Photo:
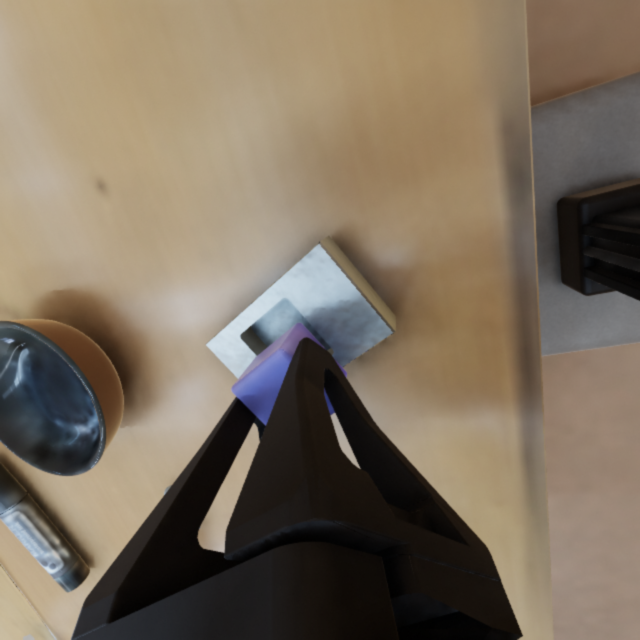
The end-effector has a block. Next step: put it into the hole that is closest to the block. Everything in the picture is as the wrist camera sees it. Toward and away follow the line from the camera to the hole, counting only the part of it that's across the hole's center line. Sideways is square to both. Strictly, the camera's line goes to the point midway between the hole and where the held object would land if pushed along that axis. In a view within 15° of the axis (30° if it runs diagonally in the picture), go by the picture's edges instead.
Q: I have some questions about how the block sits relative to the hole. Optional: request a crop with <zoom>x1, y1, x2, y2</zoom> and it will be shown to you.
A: <zoom>160, 230, 370, 440</zoom>
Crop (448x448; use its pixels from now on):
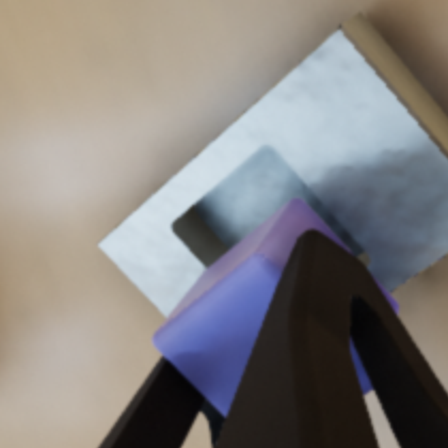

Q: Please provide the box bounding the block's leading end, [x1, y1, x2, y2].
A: [201, 191, 403, 375]

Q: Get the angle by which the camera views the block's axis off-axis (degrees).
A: 32°

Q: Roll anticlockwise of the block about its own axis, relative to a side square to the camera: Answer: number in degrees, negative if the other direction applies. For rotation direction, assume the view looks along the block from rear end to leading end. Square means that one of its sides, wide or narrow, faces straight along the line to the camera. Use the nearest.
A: -23

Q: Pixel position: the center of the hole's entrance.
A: (268, 244)

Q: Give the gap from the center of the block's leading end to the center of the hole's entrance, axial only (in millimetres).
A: 3.7 mm

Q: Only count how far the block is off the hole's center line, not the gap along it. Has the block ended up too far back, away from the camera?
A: Yes

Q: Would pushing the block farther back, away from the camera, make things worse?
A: Yes

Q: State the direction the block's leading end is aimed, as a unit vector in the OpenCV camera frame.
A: [0.19, -0.35, 0.92]

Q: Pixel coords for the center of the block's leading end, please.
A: (300, 288)

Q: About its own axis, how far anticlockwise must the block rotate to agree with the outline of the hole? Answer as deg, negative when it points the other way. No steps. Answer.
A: -1

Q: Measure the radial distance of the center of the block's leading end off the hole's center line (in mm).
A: 10.5 mm
